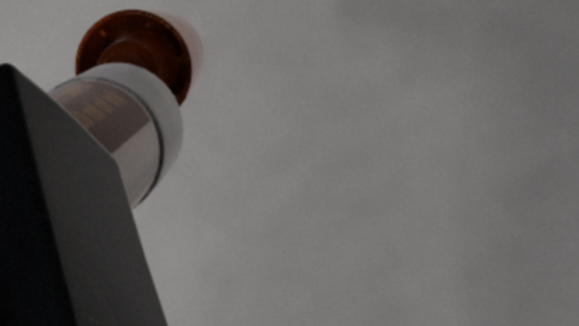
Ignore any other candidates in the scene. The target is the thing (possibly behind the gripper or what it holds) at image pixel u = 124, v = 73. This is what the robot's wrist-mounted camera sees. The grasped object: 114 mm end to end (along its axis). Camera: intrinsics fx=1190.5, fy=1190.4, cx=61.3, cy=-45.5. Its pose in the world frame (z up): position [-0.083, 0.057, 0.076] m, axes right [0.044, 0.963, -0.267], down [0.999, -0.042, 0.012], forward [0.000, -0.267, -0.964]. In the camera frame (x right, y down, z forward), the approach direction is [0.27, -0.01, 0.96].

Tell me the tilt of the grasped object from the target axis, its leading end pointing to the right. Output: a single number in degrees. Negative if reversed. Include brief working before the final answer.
Leading end at (119, 127)
10 mm back along its center line: (103, 139)
If it were straight, that would be at (102, 138)
The difference has a component of 0.6 px to the right
At about 7.51 px/mm, that's 0.6 / 7.51 = 0.1 mm
Its tail end leans asin(0.1 / 10) = 1° that way, so its leading end points to the left
=> -1
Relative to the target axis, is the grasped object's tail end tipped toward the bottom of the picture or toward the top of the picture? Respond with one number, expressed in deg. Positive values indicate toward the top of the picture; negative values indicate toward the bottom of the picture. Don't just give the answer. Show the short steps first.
Leading end at (119, 127)
10 mm back along its center line: (103, 139)
If it were straight, that would be at (102, 138)
The difference has a component of 1.0 px toward the bottom of the picture
At about 7.69 px/mm, that's 1.0 / 7.69 = 0.1 mm
Its tail end leans asin(0.1 / 10) = 1° that way, so its leading end points toward the top of the picture
=> -1
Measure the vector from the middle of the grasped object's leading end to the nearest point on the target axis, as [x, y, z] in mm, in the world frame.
[-6.4, -1.2, 0.0]
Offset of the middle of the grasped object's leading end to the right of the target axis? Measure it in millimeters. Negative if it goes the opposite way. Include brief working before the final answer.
Leading end at (119, 127), target at (124, 73)
Gap along the axis ≈ 10.0 mm
Pushed straight on, it lands at (134, 116)
Its miss has a component of 10.2 px to the right
Scale that way ≈ 6.7 px/mm
Offset = 10.2 / 6.7 = 1.5 mm
=> +1.5
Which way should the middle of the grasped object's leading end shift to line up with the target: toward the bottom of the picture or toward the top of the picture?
up
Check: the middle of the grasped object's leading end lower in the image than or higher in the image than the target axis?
lower
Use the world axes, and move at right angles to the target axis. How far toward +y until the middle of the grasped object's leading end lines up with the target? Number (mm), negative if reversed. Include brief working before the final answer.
Move to the right ≈ -1.5 mm, along [0.05, 1.00, 0.00]
Move toward the bottom of the picture ≈ -6.3 mm, along [1.00, -0.05, 0.00]
y: -1.5 × 1.0 + -6.3 × -0.05 = -1.2 mm
=> -1.2
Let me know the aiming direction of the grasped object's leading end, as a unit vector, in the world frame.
[-0.01, -0.01, -1.00]
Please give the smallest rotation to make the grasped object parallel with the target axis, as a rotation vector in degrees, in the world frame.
[0, -1, 0]
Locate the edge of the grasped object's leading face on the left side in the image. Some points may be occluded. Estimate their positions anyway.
(56, 124)
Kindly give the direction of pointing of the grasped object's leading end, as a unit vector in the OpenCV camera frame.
[0.26, -0.03, 0.97]
